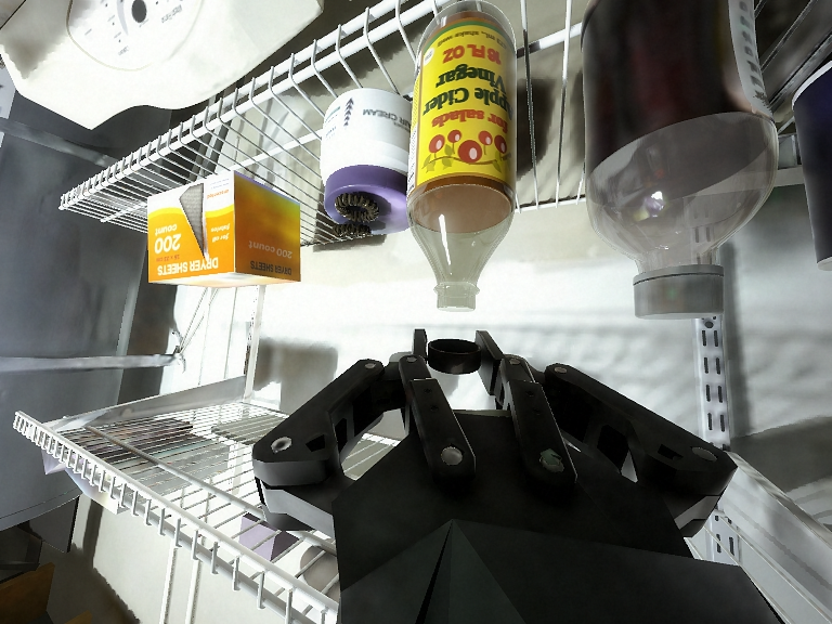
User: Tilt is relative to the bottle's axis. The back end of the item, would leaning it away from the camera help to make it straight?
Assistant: No
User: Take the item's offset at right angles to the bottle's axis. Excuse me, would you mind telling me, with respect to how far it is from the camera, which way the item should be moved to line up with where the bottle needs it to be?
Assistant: Farther from the camera
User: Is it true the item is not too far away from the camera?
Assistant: Yes
